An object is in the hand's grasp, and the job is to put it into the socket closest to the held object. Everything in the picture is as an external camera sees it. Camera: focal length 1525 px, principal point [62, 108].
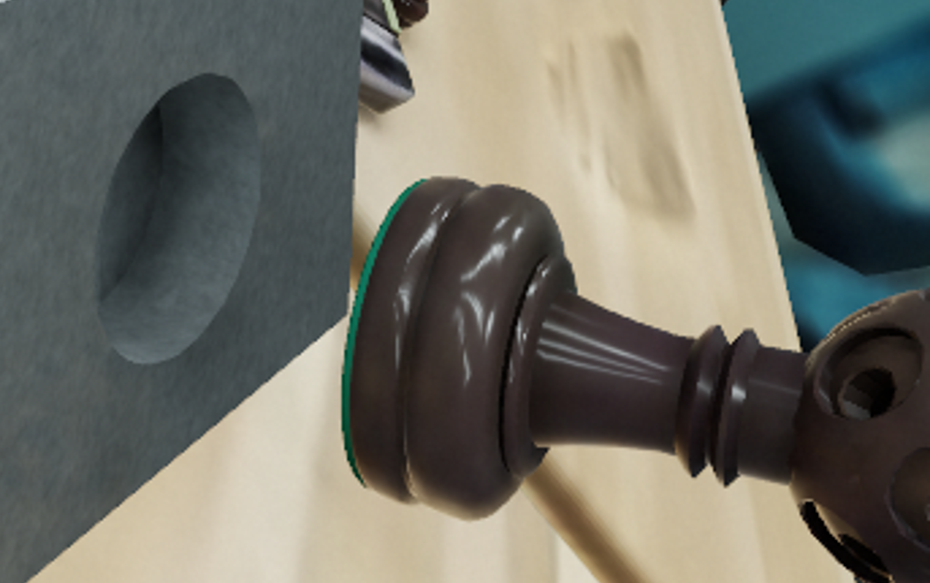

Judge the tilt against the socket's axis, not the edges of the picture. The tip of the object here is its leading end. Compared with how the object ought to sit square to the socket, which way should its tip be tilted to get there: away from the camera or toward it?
Away from the camera
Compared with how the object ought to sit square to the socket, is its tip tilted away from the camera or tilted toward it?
Toward it
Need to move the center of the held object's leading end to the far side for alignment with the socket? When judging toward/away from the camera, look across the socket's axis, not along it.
Yes
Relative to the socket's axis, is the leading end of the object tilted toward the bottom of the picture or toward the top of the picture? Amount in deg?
5.4 deg down
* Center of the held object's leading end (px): [401, 332]
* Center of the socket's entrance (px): [183, 219]
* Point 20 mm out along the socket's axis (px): [355, 271]
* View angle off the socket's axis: 59.9 deg
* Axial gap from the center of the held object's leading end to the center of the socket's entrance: 27 mm
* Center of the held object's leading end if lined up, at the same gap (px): [419, 290]
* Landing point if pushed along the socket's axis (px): [166, 257]
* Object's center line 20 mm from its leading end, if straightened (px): [614, 400]
